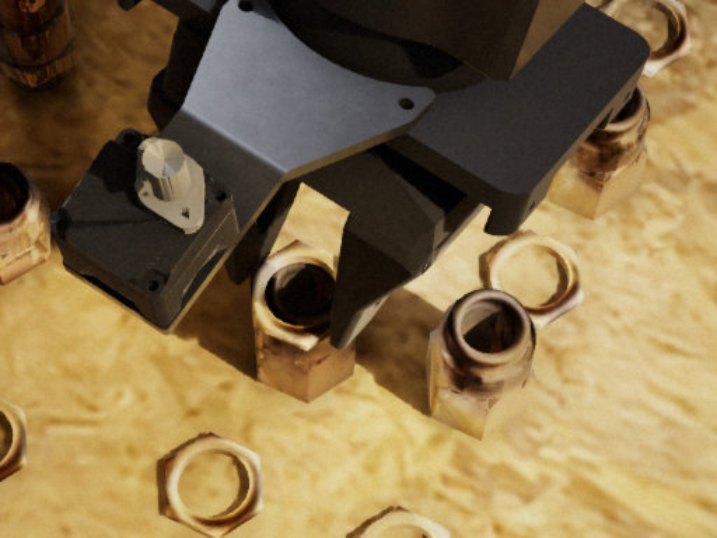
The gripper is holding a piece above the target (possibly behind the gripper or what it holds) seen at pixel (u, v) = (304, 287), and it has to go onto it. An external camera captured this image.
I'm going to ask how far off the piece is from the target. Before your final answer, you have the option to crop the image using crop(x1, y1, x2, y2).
crop(200, 220, 380, 400)
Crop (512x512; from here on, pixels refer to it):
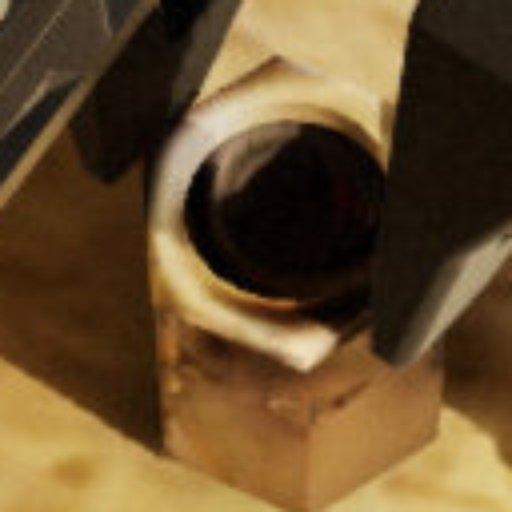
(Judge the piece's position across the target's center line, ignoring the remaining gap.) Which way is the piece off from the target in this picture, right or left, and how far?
Left, 0.7 mm
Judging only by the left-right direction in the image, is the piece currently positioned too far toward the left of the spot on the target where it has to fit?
Yes
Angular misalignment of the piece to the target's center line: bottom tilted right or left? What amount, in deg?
Right, 0.7 degrees
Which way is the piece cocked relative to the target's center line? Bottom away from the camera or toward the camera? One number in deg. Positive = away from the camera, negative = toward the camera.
+0.7
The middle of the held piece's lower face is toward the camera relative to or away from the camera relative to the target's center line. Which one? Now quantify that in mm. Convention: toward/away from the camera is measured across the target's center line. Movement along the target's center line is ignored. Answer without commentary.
Toward, 3.8 mm
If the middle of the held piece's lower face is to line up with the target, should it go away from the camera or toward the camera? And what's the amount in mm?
Away, 3.8 mm
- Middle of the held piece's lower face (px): [289, 218]
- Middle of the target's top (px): [297, 192]
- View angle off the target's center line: 24.1 degrees
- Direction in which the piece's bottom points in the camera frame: [-0.01, 0.41, 0.91]
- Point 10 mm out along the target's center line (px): [298, 146]
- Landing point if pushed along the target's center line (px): [289, 231]
